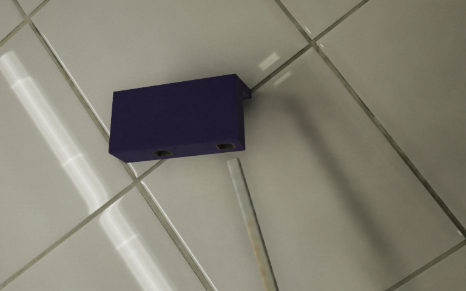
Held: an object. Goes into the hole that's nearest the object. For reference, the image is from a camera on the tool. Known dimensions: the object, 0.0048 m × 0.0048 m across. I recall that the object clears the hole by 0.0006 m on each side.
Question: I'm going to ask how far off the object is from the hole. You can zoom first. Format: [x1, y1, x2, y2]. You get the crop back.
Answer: [170, 110, 270, 210]
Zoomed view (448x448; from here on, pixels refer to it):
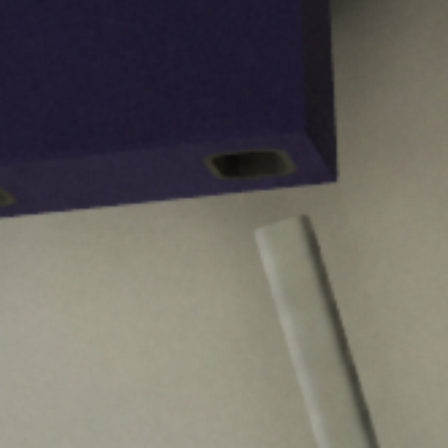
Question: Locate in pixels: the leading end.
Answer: (283, 226)
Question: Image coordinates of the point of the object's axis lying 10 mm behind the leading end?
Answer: (316, 338)
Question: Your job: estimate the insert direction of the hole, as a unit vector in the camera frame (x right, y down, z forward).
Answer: [-0.04, -0.94, 0.34]
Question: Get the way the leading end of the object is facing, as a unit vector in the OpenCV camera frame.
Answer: [-0.28, -0.93, 0.25]
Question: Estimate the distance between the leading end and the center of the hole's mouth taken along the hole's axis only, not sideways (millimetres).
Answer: 5.1 mm
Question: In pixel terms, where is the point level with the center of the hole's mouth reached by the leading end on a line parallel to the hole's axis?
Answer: (281, 170)
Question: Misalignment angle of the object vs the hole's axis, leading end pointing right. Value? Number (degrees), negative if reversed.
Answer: -14
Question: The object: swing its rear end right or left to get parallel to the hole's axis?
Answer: left
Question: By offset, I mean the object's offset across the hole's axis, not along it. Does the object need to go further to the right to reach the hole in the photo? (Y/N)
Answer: N
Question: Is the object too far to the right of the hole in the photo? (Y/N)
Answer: Y
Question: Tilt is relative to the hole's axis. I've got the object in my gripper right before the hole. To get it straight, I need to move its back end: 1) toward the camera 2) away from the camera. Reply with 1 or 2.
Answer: 1
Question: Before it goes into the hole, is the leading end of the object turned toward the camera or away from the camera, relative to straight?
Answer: toward
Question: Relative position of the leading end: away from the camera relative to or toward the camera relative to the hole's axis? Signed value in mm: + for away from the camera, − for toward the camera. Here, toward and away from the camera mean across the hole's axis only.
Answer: +1.8
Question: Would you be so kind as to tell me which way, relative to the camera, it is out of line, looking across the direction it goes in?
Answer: Away from the camera
